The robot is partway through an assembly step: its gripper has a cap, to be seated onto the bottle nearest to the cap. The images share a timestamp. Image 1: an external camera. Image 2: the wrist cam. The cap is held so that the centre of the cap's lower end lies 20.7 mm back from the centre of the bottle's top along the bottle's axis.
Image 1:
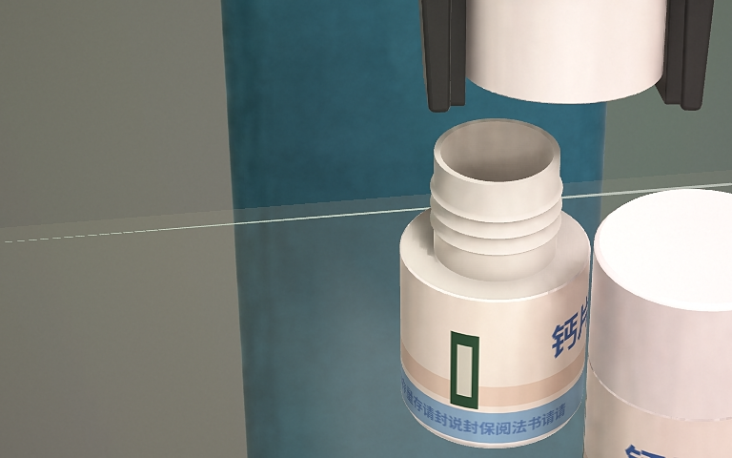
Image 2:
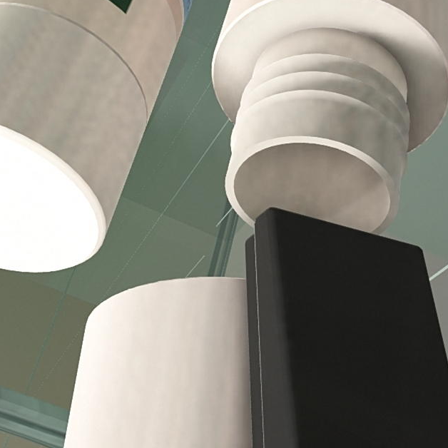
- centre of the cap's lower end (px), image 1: (561, 67)
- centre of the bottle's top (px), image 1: (497, 151)
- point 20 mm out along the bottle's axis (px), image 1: (499, 66)
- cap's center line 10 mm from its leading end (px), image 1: (563, 19)
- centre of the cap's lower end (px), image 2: (229, 341)
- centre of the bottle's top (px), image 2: (310, 197)
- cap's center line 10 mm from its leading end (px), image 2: (225, 411)
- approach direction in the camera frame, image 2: [0.17, -0.75, 0.64]
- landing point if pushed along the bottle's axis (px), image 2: (255, 226)
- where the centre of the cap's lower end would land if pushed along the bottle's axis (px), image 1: (557, 155)
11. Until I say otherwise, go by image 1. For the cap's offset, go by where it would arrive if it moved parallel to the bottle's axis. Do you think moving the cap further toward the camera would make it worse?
Yes
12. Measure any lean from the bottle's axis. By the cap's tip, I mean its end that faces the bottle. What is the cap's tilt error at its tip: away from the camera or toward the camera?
The tip is off by 9° toward the camera.
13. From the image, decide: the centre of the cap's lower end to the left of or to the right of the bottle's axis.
right
